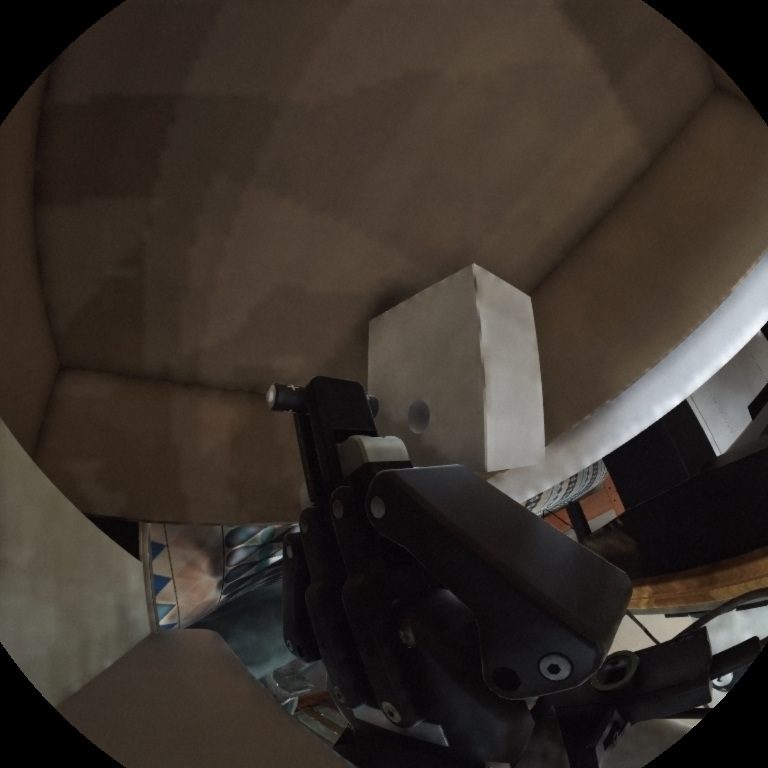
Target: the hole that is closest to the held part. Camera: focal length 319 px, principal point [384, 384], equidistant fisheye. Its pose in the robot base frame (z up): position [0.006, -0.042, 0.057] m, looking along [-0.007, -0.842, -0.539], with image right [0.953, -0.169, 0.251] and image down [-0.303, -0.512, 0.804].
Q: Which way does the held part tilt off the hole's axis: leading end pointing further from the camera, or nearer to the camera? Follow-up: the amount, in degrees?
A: Further, 5°
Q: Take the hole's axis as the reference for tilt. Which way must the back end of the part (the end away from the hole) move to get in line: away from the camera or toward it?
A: Away from the camera
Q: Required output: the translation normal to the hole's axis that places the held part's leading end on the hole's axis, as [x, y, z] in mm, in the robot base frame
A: [6.4, 7.1, 9.0]
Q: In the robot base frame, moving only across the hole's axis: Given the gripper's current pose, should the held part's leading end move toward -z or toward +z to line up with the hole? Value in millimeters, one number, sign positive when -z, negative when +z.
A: -9
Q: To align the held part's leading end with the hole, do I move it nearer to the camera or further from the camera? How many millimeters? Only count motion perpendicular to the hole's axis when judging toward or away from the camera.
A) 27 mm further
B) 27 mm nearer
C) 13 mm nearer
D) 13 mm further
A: C
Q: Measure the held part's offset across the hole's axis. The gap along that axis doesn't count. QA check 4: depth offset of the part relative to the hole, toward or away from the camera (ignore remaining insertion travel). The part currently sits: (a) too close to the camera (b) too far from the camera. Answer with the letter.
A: b
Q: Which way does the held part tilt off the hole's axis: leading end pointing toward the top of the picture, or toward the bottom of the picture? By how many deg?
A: Down, 1°
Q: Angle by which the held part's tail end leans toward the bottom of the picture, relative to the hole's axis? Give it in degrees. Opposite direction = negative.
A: -1
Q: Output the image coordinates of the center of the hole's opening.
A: [418, 416]
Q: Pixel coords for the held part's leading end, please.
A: [372, 407]
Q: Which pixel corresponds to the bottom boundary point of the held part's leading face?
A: [371, 420]
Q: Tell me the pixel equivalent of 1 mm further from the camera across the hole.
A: 1.7
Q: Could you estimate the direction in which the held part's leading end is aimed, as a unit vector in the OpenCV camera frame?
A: [0.77, 0.13, 0.62]
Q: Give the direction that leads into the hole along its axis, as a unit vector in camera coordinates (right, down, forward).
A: [0.82, 0.12, 0.56]
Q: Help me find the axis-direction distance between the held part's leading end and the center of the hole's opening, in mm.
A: 13 mm
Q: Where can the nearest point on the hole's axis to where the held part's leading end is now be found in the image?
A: [391, 414]
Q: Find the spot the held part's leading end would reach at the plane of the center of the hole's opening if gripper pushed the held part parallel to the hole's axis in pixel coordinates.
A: [398, 410]
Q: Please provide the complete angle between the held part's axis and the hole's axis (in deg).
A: 5°
